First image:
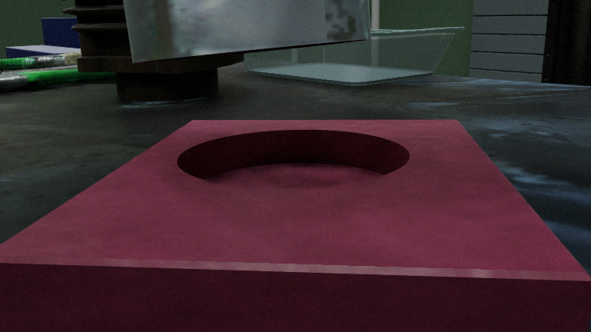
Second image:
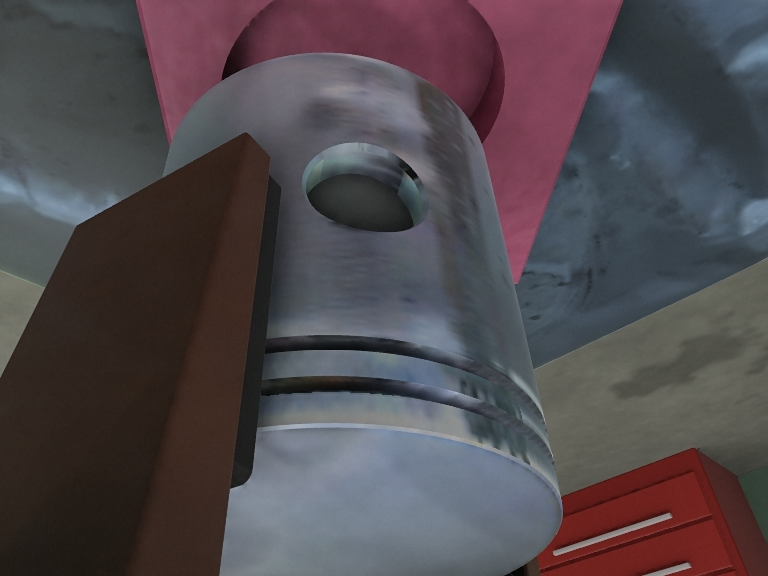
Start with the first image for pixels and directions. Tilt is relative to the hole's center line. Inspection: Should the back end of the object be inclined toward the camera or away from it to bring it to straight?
The back end should be inclined 4° toward the camera.
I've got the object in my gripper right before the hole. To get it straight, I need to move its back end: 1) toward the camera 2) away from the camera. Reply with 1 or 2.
1
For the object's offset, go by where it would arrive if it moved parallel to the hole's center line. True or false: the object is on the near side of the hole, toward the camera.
False
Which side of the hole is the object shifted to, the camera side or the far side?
The far side, 1.6 mm.
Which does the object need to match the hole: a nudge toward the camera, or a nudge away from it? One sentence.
It needs a nudge toward the camera.
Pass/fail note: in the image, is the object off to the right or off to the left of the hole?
Off to the left
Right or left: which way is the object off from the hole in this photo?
It's off to the left.
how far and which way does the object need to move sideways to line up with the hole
8.9 mm right
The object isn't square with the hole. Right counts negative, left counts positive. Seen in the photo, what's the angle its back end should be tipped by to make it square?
-4°
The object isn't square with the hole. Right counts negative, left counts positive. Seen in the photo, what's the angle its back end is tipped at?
4°
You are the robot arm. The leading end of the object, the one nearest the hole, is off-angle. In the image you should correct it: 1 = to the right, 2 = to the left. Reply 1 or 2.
2
